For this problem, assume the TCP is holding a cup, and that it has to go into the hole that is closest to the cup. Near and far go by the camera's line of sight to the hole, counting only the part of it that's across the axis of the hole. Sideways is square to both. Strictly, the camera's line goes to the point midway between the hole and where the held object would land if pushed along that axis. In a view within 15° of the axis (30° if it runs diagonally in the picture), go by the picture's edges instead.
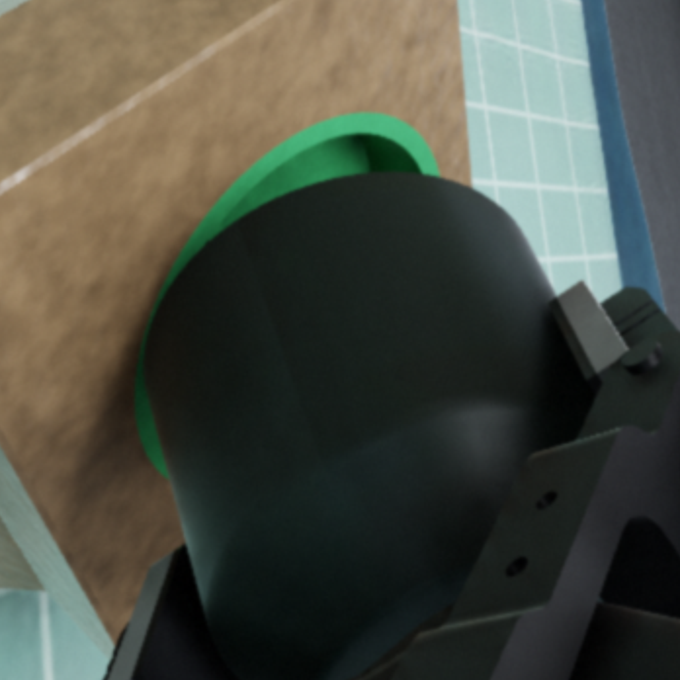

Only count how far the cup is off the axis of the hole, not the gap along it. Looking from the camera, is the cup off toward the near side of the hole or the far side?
Near side
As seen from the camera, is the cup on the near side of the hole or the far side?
near
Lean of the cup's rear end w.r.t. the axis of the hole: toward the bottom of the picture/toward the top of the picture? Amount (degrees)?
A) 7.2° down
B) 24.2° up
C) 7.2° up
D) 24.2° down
D
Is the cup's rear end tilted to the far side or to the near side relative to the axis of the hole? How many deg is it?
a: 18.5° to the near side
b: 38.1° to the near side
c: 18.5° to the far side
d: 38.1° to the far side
a
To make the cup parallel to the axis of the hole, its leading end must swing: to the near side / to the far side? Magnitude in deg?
Near side, 18.5°
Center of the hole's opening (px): (307, 306)
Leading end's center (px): (350, 339)
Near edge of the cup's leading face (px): (229, 224)
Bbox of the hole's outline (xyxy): [155, 134, 429, 471]
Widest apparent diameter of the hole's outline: 383 px
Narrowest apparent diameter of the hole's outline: 210 px
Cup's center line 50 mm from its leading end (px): (437, 563)
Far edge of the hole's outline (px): (382, 357)
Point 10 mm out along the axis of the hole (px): (341, 329)
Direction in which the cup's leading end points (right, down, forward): [-0.29, -0.54, 0.79]
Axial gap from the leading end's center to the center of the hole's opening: 20 mm
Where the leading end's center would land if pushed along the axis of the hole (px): (277, 290)
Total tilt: 30.1°
